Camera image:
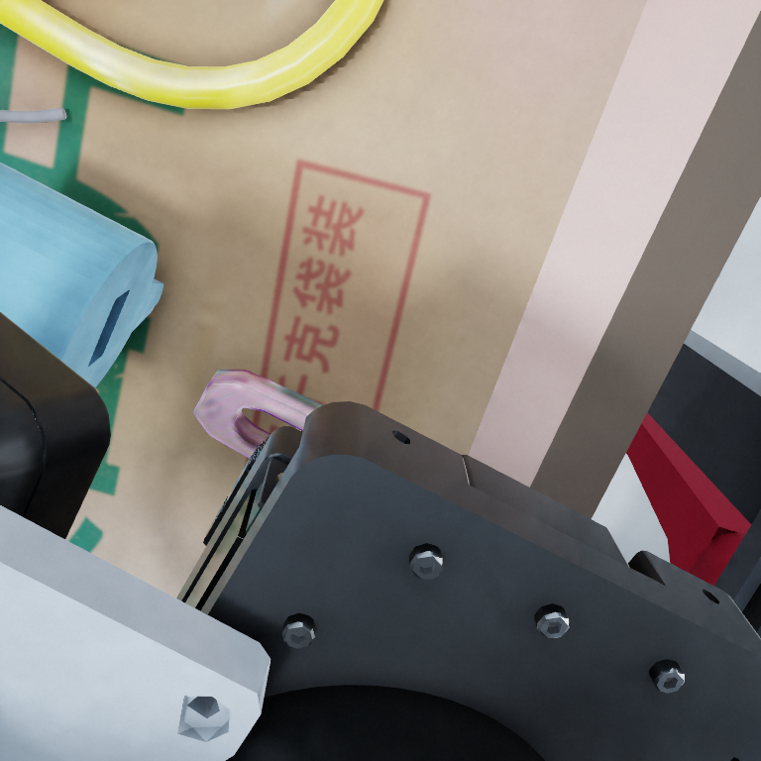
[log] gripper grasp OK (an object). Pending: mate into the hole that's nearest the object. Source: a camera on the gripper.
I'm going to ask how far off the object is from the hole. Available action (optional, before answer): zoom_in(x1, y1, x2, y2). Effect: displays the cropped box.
zoom_in(0, 220, 300, 520)
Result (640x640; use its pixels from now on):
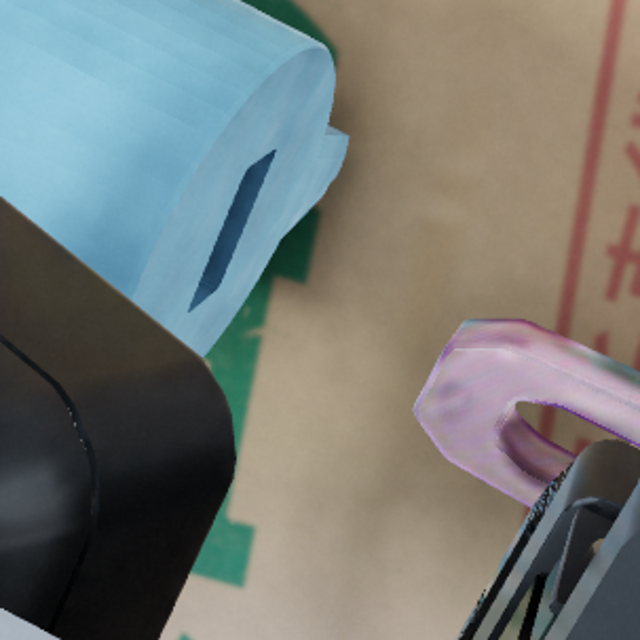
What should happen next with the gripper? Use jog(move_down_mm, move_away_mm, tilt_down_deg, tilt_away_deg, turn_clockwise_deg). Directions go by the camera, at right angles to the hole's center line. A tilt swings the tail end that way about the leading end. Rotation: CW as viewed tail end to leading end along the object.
jog(-3.3, 0.6, -1, -2, 1)
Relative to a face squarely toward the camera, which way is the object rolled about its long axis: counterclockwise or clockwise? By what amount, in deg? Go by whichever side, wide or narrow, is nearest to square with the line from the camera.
25.6 degrees counterclockwise
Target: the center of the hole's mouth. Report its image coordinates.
x=232, y=230
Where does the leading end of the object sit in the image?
x=437, y=364
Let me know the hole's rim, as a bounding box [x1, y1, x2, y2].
[188, 148, 275, 313]
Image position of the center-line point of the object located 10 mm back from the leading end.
x=513, y=403
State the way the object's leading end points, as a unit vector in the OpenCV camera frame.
[-0.87, -0.47, -0.15]
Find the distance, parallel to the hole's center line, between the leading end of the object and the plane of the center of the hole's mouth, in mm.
28 mm
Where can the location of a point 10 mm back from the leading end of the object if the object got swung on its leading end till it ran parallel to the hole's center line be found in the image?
x=514, y=402
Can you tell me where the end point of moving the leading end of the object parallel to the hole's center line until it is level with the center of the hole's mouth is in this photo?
x=217, y=255
